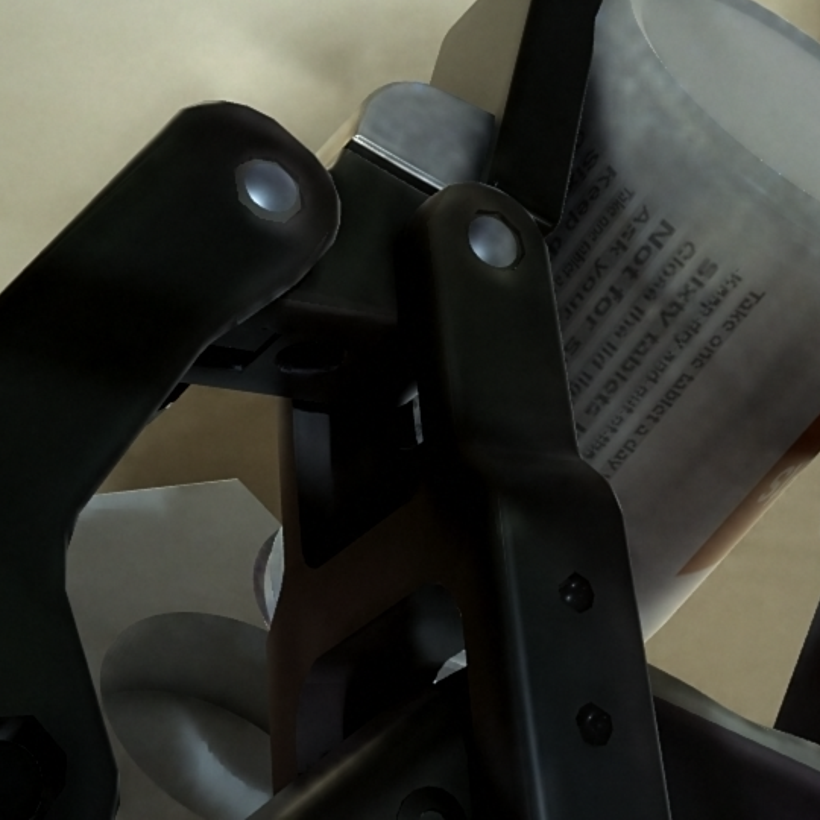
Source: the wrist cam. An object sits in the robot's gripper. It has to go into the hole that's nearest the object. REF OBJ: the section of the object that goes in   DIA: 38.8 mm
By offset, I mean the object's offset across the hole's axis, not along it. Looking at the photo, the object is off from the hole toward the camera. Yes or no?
No
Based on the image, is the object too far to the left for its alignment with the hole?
No
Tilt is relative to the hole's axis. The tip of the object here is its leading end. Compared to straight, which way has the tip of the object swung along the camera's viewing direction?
Away from the camera
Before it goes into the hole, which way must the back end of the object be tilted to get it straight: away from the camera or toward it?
The back end must be tilted 12° away from the camera.
